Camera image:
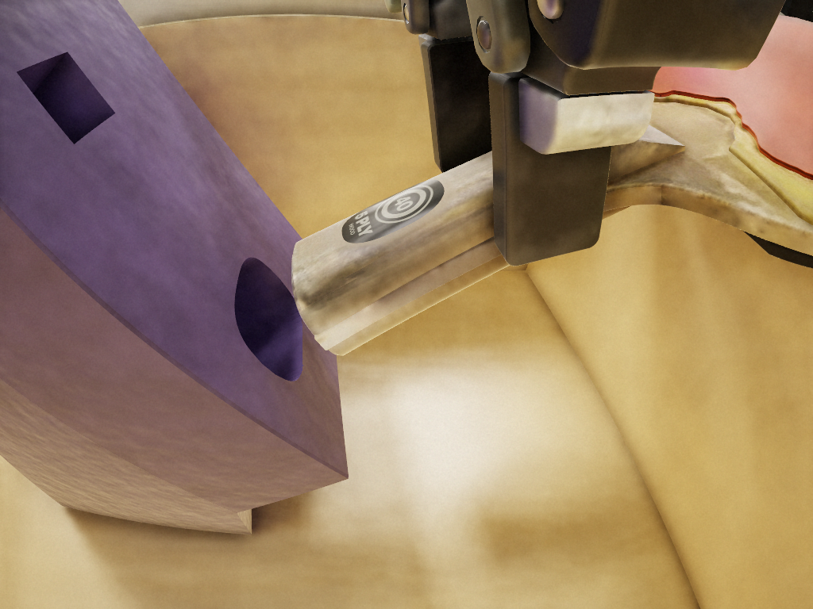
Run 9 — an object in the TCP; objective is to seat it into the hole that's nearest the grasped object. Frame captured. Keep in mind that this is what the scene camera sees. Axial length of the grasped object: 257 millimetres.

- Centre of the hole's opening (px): (272, 316)
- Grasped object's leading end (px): (314, 299)
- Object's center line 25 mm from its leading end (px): (400, 256)
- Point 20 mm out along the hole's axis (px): (332, 283)
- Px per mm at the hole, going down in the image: 3.7
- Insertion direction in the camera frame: [-0.88, 0.44, 0.18]
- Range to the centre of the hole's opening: 11.6 cm
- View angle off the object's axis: 70 deg
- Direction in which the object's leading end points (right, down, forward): [-0.89, 0.42, 0.16]
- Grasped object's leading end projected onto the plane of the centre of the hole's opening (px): (273, 321)
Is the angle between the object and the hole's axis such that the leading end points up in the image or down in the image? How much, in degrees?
1 deg up
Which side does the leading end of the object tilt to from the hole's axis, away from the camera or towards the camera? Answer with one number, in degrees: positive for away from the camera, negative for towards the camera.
-1
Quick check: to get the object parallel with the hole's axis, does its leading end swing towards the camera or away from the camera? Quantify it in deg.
1 deg away
